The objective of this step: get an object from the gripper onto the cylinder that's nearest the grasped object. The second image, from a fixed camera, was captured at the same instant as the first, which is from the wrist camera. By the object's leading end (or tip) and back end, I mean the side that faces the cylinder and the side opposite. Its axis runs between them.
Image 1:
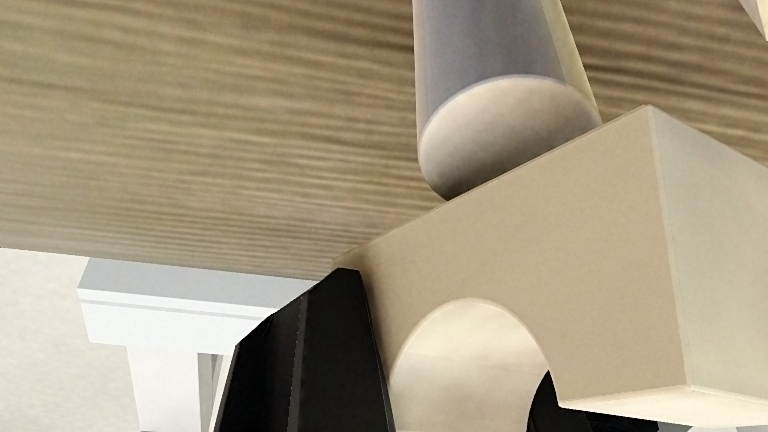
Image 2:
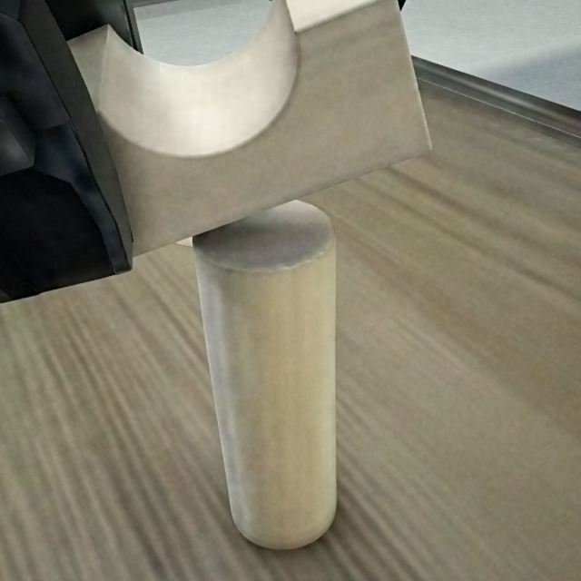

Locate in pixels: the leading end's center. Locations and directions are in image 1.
[524, 223]

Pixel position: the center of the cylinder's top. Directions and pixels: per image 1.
[510, 155]

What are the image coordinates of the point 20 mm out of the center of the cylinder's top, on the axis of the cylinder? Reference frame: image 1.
[527, 247]

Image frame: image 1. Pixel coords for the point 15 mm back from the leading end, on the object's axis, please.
[531, 324]

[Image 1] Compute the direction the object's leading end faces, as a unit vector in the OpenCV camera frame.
[0.01, -0.92, 0.39]

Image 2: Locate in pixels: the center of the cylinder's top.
[263, 228]

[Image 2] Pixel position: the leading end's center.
[256, 162]

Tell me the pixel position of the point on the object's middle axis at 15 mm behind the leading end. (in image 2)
[225, 98]

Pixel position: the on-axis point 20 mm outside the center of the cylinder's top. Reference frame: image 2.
[255, 135]

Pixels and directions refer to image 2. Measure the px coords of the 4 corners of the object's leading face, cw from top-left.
[115, 171], [393, 64], [433, 150], [108, 267]

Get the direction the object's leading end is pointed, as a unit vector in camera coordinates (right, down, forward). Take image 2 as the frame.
[0.32, 0.60, 0.73]

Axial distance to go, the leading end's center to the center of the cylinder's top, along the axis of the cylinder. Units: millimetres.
14.9 mm

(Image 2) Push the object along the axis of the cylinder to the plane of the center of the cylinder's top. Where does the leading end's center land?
[262, 229]

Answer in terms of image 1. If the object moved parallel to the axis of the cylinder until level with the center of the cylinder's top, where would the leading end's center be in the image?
[512, 157]

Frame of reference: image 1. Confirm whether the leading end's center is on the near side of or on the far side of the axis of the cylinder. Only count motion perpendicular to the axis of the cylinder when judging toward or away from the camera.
far side

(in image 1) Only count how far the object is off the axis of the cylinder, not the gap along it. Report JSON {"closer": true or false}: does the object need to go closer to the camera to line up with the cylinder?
{"closer": true}

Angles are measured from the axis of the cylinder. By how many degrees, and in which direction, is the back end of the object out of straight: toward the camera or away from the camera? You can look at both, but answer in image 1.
21°, away from the camera

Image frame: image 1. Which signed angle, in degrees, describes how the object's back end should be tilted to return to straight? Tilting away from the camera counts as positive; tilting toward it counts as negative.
-21°

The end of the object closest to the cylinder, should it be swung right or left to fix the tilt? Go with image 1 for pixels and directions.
It should be swung left.

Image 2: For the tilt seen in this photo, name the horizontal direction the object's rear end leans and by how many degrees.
Left, 17°

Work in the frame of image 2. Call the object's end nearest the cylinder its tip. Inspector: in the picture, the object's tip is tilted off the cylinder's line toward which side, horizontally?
Right

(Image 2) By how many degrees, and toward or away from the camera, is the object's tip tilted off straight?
13 degrees, away from the camera.
